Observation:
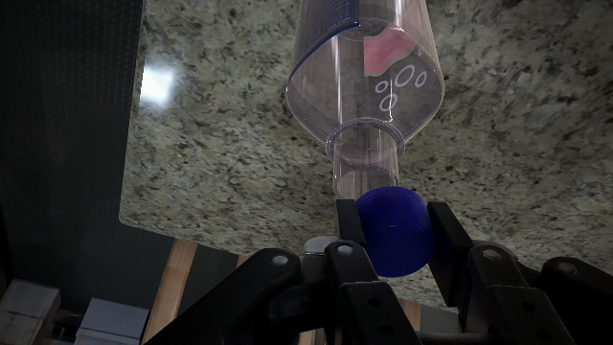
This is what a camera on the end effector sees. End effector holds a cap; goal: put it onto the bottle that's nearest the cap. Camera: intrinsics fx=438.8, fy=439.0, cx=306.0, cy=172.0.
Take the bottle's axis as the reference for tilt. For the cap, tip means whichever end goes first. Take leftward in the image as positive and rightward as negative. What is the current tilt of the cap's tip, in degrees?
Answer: 4.6°
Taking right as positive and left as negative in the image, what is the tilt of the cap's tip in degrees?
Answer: -4.6°
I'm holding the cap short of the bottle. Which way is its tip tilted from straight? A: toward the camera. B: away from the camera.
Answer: B
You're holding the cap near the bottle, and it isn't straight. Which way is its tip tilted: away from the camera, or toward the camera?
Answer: away
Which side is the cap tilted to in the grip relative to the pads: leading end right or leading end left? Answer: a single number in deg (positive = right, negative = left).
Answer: 0.4
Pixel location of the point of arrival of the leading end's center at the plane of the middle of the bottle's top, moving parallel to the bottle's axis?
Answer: (386, 203)
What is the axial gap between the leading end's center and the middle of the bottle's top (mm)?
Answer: 6.4
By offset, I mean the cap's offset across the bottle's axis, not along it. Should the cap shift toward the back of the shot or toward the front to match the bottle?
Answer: Toward the front
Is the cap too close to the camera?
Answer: No.
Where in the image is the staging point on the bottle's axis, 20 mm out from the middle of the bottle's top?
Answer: (366, 231)
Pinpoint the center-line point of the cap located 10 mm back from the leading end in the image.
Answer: (391, 234)
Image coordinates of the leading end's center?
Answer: (387, 216)
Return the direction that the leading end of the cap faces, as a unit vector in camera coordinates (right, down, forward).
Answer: [0.02, -0.59, 0.81]
